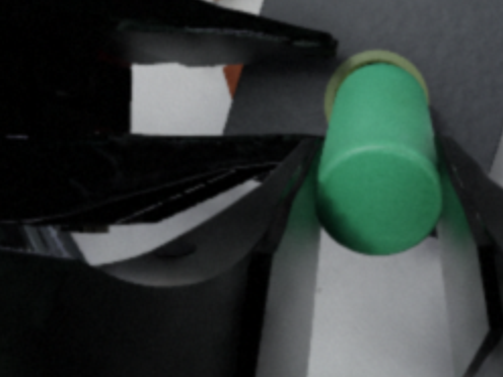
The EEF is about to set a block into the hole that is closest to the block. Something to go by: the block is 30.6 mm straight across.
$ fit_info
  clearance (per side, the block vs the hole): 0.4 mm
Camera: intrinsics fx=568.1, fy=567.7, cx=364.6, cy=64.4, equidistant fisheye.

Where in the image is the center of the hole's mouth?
(376, 103)

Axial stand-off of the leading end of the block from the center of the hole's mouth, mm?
Can't tell exactly when looking along the axis: roughly 5 to 27 mm. A look from the side would help.

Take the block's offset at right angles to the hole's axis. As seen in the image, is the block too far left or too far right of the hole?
Too far right

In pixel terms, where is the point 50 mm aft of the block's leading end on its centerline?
(379, 179)

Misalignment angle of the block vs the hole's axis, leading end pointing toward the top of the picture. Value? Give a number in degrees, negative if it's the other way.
18

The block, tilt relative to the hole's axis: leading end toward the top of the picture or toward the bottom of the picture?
Up

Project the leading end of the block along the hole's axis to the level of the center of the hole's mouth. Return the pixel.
(380, 104)

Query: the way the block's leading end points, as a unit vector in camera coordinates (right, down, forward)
[0.03, -0.29, 0.96]

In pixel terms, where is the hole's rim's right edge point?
(420, 103)
